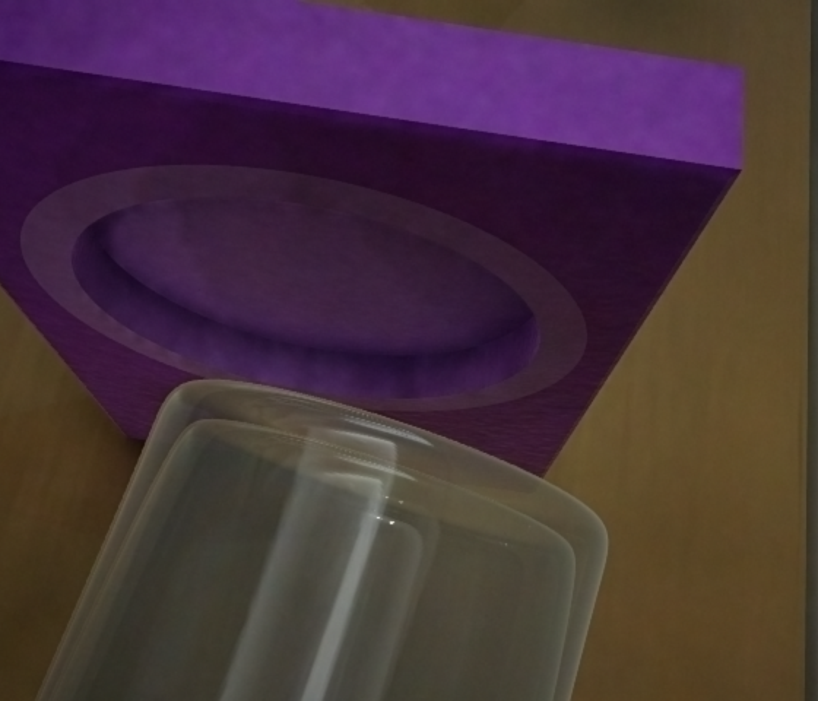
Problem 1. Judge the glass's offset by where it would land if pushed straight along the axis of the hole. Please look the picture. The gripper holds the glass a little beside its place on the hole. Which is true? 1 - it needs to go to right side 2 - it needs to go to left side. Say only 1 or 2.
2
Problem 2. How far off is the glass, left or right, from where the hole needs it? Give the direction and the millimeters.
19 mm right
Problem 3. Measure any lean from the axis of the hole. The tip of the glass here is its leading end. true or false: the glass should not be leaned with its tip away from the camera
false
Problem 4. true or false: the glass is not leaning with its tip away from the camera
true
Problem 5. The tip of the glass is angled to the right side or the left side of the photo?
It is angled to the right side.
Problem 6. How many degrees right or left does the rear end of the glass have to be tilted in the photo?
9.6° right.
